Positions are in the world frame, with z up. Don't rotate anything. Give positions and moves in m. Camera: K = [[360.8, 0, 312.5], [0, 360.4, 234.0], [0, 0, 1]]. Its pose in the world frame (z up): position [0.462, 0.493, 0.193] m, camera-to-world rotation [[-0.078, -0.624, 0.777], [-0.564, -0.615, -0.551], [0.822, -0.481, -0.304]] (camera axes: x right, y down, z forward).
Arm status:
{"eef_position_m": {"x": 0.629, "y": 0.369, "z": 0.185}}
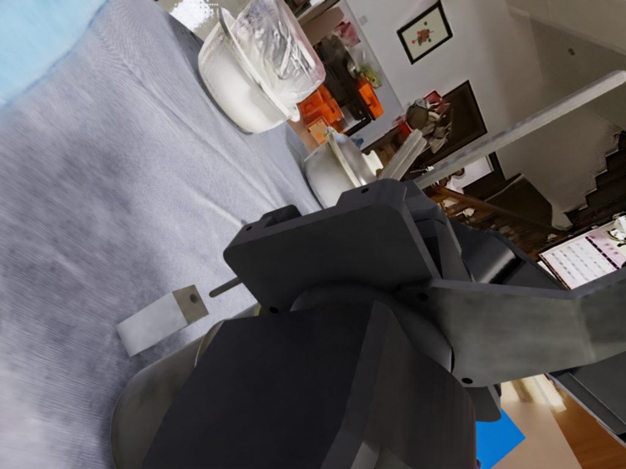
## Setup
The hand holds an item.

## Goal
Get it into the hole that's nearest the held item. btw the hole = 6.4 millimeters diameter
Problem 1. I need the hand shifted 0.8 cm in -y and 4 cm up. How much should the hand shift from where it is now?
{"x": 0.000, "y": -0.008, "z": 0.040}

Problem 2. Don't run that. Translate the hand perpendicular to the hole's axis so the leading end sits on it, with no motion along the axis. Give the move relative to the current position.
{"x": -0.003, "y": 0.006, "z": 0.000}
